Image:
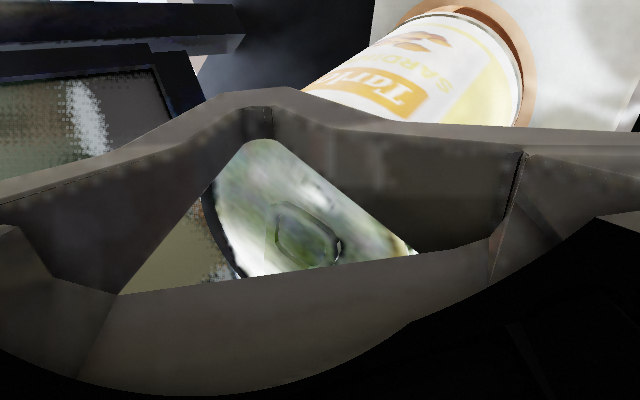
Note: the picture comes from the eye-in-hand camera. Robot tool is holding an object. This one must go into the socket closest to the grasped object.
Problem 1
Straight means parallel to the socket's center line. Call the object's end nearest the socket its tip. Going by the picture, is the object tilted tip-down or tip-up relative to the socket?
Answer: tip-up
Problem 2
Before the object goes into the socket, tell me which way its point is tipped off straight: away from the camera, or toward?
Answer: Away
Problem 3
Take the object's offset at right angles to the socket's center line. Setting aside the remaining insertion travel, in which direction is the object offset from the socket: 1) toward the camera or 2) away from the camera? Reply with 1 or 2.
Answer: 1
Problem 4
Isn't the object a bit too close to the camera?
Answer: Yes
